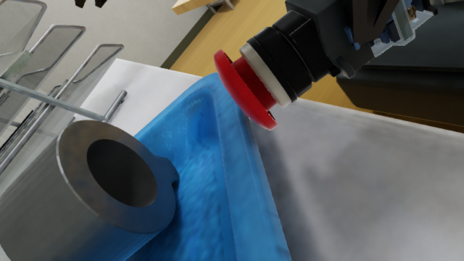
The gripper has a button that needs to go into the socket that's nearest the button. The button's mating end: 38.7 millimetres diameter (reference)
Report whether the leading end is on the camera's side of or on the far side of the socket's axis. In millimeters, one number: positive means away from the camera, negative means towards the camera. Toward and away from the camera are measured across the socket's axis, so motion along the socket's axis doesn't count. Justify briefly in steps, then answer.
Leading end at [234, 99], socket at [125, 171]
Gap along the axis ≈ 68.3 mm
Pushed straight in, it lands at [126, 195]
Its miss has a component of 15.1 px towards the camera
Scale that way ≈ 1.25 px/mm
Offset = 15.1 / 1.25 = 12.1 mm
Answer: -12.1

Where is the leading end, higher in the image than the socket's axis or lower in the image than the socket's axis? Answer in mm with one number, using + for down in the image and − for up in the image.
9.0

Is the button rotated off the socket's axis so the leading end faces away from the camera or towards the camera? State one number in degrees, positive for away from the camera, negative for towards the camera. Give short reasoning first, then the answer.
If it were straight, the button would be seen about 81° from end-on
It's seen about 84° from end-on
Its tail end leans 84 - 81 = 3° away from the camera, so its leading end points towards the camera
Answer: -3

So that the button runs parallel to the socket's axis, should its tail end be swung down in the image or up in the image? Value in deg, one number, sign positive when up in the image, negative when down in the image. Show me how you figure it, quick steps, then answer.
Leading end at [234, 99]
50 mm back along its center line: [337, 20]
If it were straight, that would be at [333, 11]
The difference has a component of 9.5 px down in the image
At about 2.63 px/mm, that's 9.5 / 2.63 = 3.6 mm
Its tail end leans asin(3.6 / 50) = 4° that way, so its leading end points up in the image
Answer: 4
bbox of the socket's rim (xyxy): [86, 139, 157, 207]
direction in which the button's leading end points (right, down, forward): [-0.79, 0.59, 0.17]
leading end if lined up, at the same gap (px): [224, 80]
